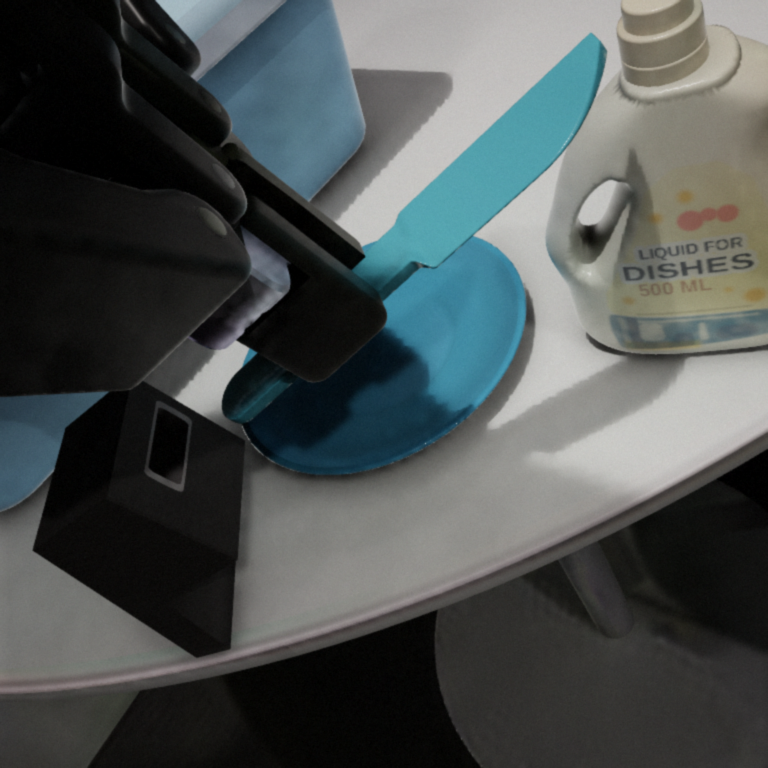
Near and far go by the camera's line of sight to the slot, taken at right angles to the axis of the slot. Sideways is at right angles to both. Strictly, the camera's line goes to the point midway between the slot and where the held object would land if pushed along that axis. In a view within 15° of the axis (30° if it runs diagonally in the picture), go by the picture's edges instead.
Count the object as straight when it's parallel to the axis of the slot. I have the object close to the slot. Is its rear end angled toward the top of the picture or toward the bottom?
Top

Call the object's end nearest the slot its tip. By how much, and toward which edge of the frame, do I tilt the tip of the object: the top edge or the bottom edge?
6° toward the top edge

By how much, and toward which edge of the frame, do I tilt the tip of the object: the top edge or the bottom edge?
6° toward the top edge

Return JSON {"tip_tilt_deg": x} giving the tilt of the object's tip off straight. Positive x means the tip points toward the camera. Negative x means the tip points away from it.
{"tip_tilt_deg": 8}

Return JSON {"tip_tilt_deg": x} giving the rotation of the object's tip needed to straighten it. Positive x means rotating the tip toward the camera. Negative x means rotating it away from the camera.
{"tip_tilt_deg": -8}

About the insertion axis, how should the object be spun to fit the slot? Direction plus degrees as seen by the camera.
CW 5°

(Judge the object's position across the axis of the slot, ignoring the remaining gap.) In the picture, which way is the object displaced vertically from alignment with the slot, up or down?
Down

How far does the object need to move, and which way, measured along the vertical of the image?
1.5 mm toward the top

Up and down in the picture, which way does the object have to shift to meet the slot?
Up

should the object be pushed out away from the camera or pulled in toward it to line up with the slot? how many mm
pushed out away from the camera, 0.8 mm

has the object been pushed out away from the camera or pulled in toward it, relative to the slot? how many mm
pulled in toward the camera, 0.8 mm

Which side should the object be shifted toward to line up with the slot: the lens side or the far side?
the far side
